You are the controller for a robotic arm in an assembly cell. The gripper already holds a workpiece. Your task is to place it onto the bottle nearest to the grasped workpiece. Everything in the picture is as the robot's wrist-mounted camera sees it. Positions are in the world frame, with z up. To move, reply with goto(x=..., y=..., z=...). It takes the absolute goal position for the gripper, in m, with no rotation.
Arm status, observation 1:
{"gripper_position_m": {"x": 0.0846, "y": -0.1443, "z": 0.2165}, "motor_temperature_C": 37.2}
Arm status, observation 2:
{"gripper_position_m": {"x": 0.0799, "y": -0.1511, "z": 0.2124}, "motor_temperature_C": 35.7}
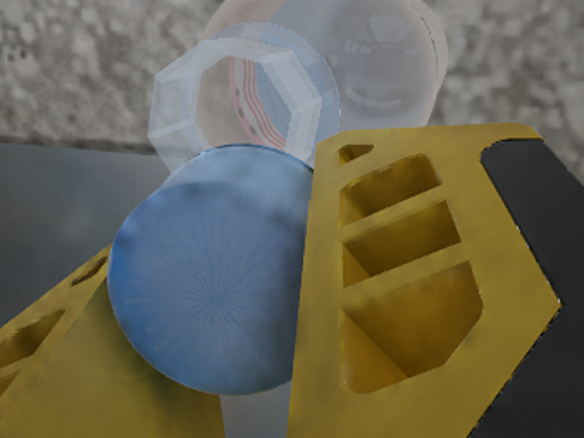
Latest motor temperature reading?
35.7 C
